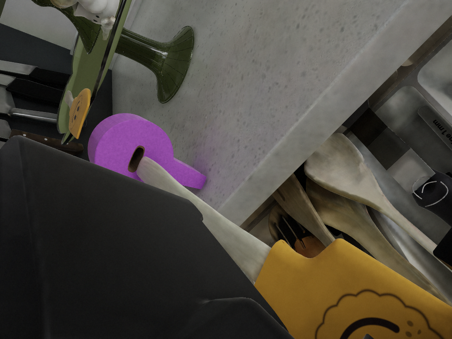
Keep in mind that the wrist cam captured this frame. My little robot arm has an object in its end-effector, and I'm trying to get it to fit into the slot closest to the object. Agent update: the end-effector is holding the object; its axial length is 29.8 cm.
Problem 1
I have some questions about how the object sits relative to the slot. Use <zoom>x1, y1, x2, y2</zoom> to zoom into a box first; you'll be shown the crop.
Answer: <zoom>100, 130, 200, 230</zoom>
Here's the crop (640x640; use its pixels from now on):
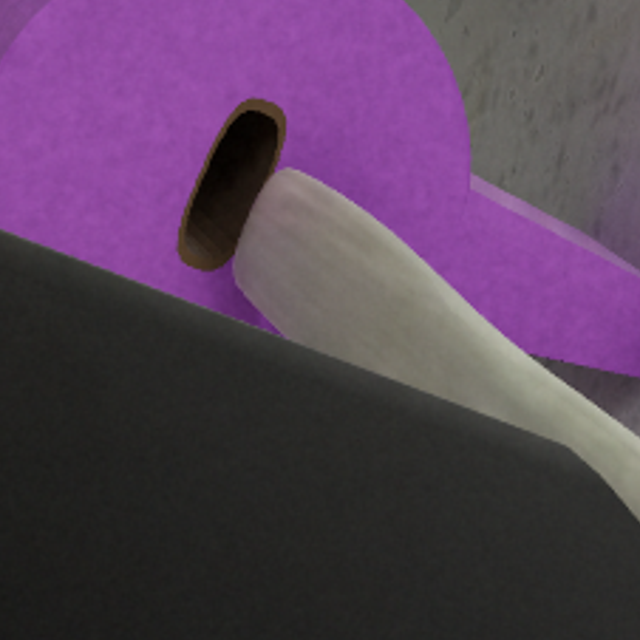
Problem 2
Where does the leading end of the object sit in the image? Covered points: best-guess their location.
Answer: (260, 220)
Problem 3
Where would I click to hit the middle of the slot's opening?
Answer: (231, 185)
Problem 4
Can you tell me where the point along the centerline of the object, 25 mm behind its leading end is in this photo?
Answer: (323, 273)
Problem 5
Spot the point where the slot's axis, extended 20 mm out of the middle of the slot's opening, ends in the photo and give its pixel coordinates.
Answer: (270, 221)
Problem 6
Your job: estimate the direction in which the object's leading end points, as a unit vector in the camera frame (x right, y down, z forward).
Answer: [-0.53, -0.29, 0.80]
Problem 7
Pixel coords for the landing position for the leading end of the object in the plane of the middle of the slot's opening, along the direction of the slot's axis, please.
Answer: (243, 203)
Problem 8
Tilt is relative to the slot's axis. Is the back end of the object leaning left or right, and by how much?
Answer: Right, 4°
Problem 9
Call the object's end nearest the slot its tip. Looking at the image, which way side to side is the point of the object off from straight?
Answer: Left
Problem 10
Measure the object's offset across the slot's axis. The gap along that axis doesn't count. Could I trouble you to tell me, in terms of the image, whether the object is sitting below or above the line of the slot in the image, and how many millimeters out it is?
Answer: Below, 3 mm
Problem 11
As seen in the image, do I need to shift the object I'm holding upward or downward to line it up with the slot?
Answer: upward
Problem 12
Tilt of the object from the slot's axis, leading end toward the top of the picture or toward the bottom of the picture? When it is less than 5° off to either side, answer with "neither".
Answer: neither
